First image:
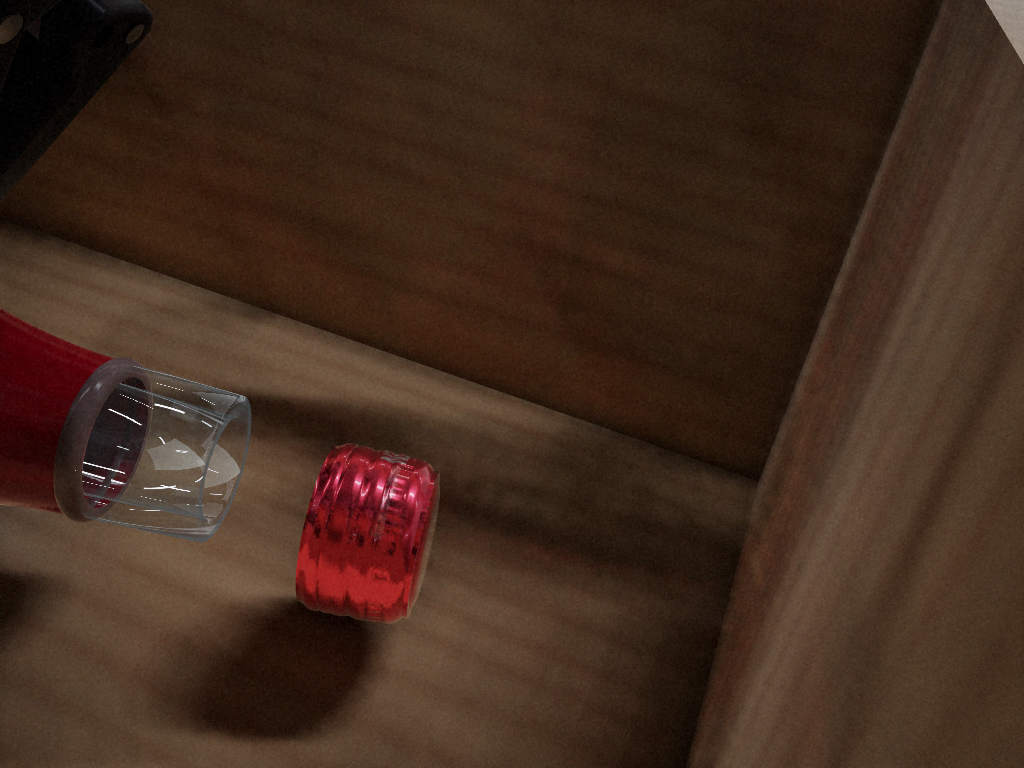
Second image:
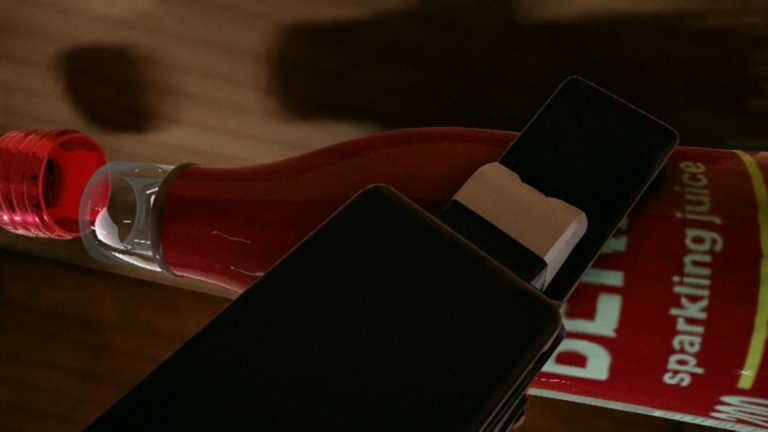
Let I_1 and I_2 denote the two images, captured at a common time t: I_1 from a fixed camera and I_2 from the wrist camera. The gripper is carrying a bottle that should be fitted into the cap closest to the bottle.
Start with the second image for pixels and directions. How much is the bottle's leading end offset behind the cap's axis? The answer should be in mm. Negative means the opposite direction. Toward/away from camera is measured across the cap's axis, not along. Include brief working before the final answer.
The second image: leading end at (114, 211), cap at (77, 185)
The first image: leading end at (223, 468), cap at (320, 522)
Let g be the gap along the axis, d the offset away from the second image's camera, and s the offset downward in the second image
s ≈ 6.0 mm
In the second image it looks 8.2 mm out along the axis: 0.79 g + 0.62 d - 0.01 s = 8.2
In the first image it looks 17.1 mm out along the axis: 0.98 g - 0.18 d + 0.02 s = 17.1
Solving: g = 16.0 mm, d = -7.1 mm
Final answer: -7.1
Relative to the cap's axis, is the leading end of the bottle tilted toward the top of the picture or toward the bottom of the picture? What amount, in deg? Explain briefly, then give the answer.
Leading end at (114, 211)
50 mm back along its center line: (310, 236)
If it were straight, that would be at (312, 226)
The difference has a component of 9.2 px toward the bottom of the picture
At about 4.46 px/mm, that's 9.2 / 4.46 = 2.1 mm
Its rear end leans asin(2.1 / 50) = 2° that way, so its leading end points toward the top of the picture
Final answer: up, 2°
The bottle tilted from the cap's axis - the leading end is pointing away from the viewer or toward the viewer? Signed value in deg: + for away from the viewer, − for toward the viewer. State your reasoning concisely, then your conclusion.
Leading end at (114, 211)
50 mm back along its center line: (310, 236)
If it were straight, that would be at (312, 226)
The difference has a component of 1.3 px toward the viewer
At about 1.39 px/mm, that's 1.3 / 1.39 = 0.9 mm
Its rear end leans asin(0.9 / 50) = 1° that way, so its leading end points away from the viewer
Final answer: 1
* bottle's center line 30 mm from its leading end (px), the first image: (44, 423)
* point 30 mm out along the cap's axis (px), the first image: (147, 487)
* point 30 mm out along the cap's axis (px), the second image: (184, 192)
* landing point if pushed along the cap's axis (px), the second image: (56, 207)
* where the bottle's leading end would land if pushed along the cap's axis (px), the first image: (320, 488)
